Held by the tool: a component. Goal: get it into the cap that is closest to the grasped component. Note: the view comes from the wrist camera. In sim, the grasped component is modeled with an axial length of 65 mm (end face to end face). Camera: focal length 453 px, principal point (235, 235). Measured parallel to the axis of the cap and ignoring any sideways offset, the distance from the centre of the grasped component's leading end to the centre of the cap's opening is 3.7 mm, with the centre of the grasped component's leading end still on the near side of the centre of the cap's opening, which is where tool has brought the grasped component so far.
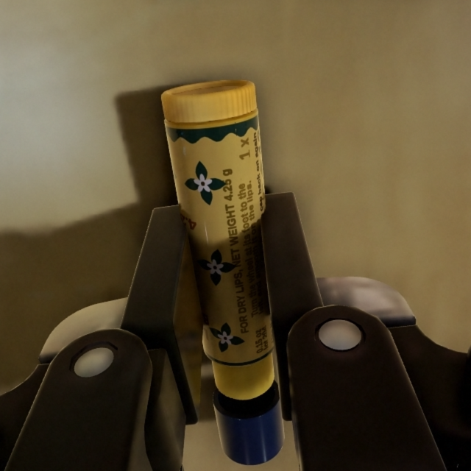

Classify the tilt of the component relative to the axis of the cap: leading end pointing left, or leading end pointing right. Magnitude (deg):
0.5 deg left
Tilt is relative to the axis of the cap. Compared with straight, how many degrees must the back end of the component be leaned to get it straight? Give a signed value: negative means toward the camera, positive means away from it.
+3.8°
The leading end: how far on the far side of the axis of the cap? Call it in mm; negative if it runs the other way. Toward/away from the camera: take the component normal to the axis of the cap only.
0
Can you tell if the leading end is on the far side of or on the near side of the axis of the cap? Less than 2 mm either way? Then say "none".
none
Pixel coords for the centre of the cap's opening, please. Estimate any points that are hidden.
(246, 393)
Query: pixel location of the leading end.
(245, 382)
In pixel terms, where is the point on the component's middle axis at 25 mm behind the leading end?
(233, 289)
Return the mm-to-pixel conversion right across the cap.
4.3
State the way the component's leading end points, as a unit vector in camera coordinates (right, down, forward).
[0.11, 0.90, 0.43]
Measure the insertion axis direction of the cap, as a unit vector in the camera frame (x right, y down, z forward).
[0.12, 0.92, 0.37]
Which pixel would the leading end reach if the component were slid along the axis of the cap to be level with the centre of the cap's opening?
(247, 394)
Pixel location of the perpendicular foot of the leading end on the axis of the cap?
(244, 380)
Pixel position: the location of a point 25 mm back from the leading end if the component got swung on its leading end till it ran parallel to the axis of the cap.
(231, 285)
